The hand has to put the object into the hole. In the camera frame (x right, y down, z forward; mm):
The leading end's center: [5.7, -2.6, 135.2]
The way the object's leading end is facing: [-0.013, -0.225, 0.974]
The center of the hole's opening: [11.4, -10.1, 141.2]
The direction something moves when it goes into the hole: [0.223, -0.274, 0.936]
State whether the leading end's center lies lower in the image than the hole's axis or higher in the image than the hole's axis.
Lower
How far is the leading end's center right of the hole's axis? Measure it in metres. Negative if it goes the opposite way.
-0.0038
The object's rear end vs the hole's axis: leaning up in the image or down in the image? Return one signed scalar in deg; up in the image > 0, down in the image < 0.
3
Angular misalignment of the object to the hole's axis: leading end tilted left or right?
Left
